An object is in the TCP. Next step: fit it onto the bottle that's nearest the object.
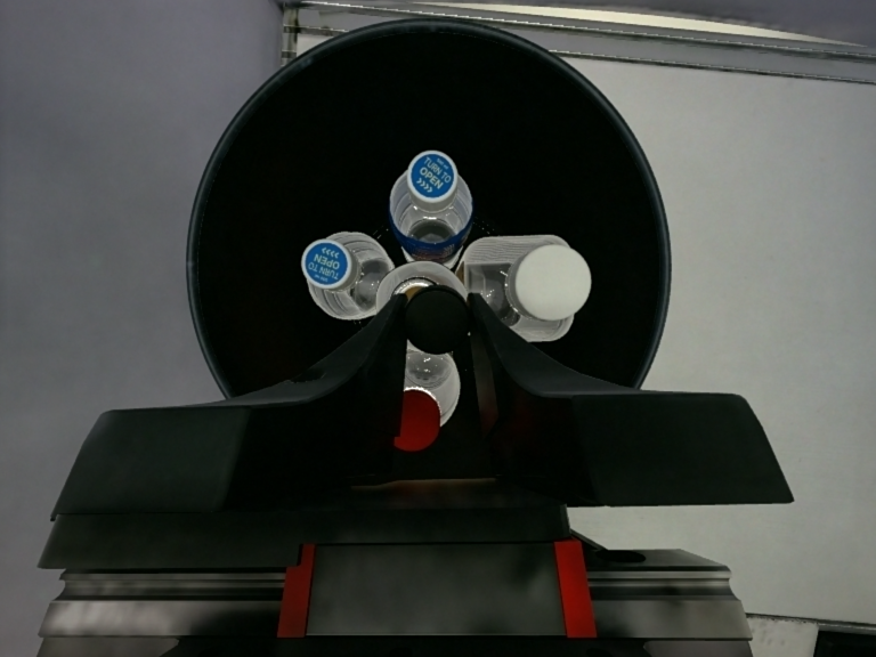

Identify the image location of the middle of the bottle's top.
[416, 306]

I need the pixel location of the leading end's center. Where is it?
[437, 316]

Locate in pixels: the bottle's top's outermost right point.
[441, 306]

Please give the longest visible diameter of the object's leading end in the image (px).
65

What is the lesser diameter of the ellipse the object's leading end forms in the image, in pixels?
63

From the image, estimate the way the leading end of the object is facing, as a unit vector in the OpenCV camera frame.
[0.02, -0.26, 0.96]

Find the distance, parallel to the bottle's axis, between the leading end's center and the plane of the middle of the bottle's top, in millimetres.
Unclear when looking along the axis: probably 0 to 13 mm. A look from the side would help.

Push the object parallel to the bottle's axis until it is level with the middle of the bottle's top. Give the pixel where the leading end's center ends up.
[437, 316]

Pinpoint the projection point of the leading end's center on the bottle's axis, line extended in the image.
[414, 306]

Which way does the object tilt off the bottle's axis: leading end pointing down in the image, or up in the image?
Up

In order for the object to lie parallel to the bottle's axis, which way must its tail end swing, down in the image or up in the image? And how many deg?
11 degrees up

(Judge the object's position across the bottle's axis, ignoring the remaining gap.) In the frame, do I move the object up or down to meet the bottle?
up

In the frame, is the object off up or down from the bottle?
down

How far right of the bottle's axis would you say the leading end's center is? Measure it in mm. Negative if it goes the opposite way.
+10.2

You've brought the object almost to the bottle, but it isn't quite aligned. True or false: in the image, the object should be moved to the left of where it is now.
True

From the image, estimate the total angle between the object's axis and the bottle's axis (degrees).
11
